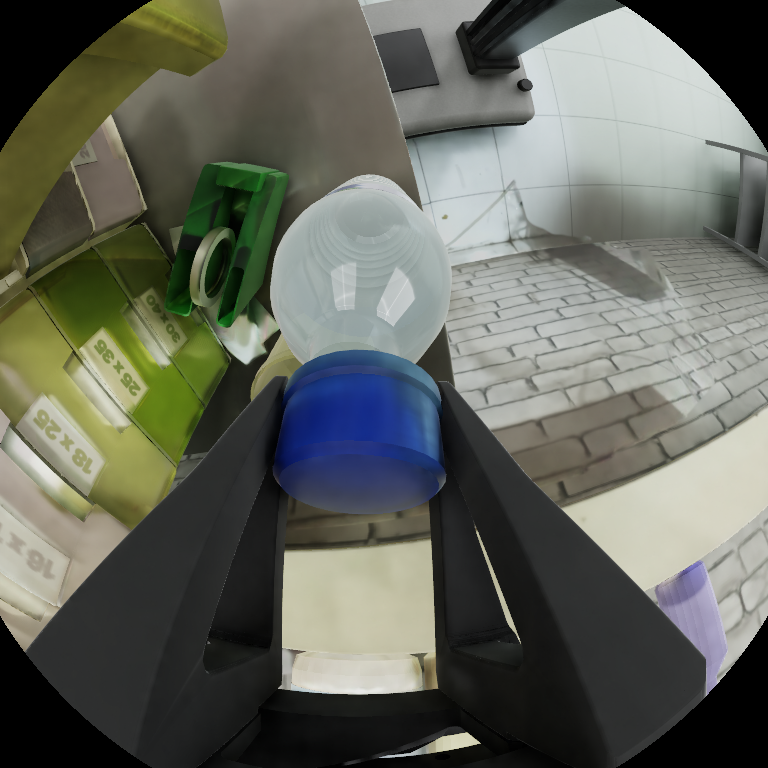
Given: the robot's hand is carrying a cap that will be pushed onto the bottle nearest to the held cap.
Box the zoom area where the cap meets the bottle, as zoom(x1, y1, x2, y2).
zoom(200, 220, 510, 530)
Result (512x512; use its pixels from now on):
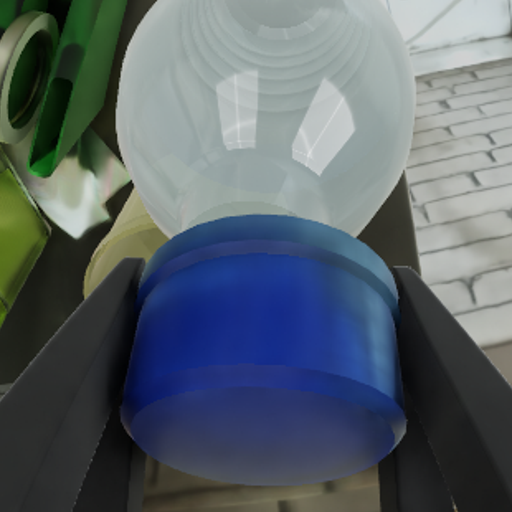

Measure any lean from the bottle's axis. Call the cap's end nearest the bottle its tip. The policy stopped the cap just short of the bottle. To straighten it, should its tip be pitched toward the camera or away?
Its tip should be pitched away from the camera.

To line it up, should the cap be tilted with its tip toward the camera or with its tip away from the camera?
Tilt it 8° with its tip away from the camera.

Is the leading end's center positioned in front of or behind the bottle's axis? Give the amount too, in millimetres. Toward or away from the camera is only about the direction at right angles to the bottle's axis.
In front, 6.9 mm

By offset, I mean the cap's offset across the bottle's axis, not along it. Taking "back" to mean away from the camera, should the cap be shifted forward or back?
back

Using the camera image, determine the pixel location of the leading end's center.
(267, 310)

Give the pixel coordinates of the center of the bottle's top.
(250, 265)

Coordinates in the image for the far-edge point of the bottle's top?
(248, 318)

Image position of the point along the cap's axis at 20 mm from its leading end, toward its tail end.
(262, 448)

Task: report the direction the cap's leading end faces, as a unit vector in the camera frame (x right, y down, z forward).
[-0.01, -0.75, 0.66]

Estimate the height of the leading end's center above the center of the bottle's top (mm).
17.4 mm

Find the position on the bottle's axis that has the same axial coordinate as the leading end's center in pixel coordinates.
(244, 341)

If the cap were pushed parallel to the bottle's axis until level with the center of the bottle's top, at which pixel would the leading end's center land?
(271, 234)
